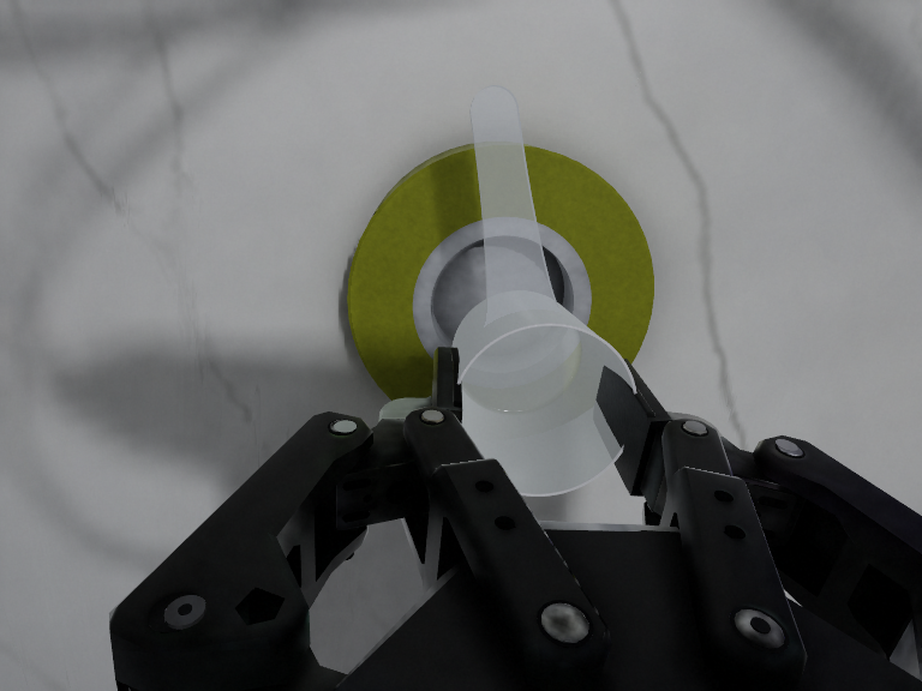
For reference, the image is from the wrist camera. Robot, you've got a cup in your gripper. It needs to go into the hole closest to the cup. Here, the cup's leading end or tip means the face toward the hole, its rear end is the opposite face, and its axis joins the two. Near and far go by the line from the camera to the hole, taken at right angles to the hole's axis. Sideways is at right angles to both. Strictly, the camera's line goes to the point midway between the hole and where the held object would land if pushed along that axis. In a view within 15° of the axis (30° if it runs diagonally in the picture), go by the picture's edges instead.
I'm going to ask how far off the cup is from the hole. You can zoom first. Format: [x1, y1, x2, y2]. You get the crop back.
[310, 150, 660, 500]
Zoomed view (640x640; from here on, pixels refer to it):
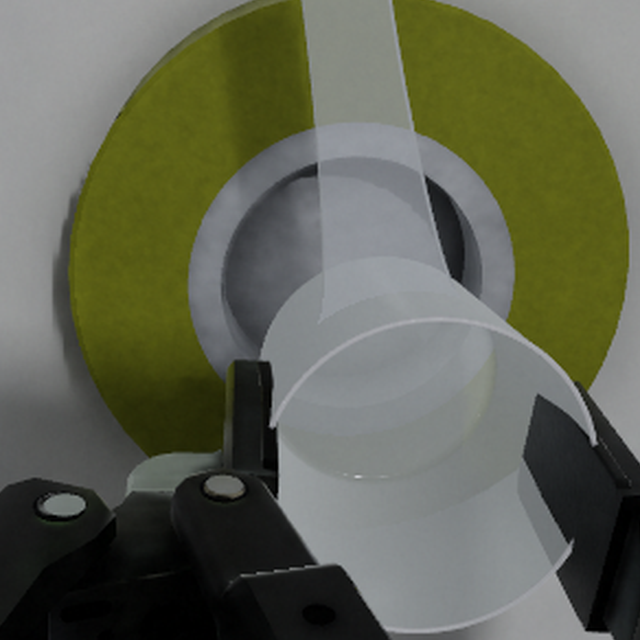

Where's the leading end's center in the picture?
[377, 372]

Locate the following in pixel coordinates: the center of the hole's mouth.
[352, 287]

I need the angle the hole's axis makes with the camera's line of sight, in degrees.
19°

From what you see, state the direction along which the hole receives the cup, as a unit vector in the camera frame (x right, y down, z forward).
[-0.05, -0.37, 0.93]

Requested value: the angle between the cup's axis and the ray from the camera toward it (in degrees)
20°

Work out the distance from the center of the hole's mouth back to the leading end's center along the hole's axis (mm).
12.0 mm

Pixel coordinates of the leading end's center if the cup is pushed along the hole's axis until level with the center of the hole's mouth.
[368, 348]

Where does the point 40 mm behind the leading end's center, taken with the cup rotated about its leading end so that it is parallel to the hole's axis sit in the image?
[415, 477]

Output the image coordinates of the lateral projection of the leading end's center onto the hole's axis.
[360, 308]

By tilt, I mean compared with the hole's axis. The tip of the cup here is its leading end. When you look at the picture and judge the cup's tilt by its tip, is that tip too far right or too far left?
The tip is too far left.

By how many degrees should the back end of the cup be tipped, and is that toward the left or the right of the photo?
2°, toward the left.

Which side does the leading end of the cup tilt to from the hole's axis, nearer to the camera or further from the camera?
further

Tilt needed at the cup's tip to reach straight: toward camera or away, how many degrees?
Toward, 4°

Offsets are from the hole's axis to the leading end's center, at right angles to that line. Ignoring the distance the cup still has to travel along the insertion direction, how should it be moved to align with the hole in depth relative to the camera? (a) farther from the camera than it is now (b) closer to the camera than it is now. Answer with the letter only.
b

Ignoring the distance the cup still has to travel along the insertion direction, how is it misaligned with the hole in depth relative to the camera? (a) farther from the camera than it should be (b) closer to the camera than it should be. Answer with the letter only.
a
